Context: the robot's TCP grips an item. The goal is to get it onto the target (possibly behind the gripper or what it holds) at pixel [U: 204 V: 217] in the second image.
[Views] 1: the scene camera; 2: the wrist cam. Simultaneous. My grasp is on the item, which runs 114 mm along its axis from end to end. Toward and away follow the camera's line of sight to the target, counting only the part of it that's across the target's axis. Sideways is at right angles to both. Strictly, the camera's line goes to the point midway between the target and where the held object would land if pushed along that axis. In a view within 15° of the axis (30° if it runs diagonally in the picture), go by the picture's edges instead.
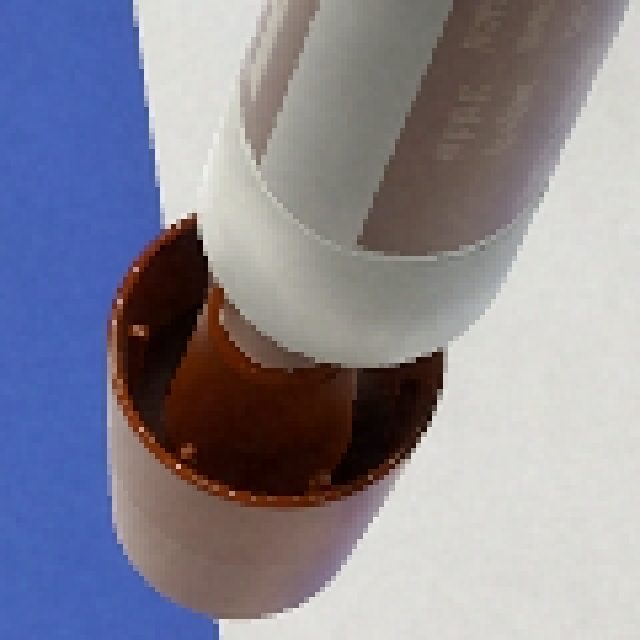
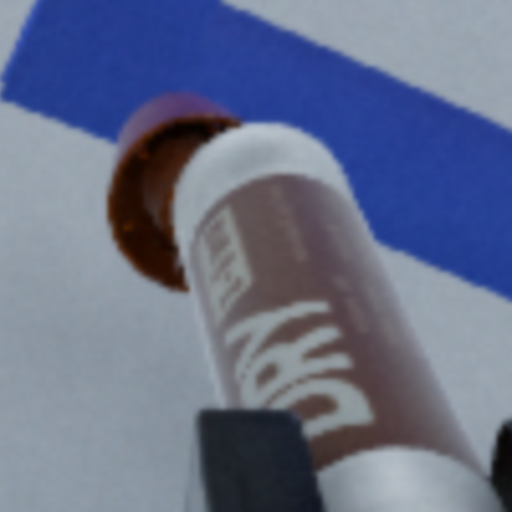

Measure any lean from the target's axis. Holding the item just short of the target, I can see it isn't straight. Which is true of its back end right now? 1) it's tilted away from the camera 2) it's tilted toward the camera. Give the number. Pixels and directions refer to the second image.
1

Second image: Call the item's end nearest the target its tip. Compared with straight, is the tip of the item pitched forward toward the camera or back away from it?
The tip is pitched forward toward the camera.

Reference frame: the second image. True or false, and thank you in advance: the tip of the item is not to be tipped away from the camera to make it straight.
False

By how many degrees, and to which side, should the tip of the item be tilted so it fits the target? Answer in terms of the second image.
2° to the left

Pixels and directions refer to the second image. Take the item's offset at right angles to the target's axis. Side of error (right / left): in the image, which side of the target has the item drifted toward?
Right
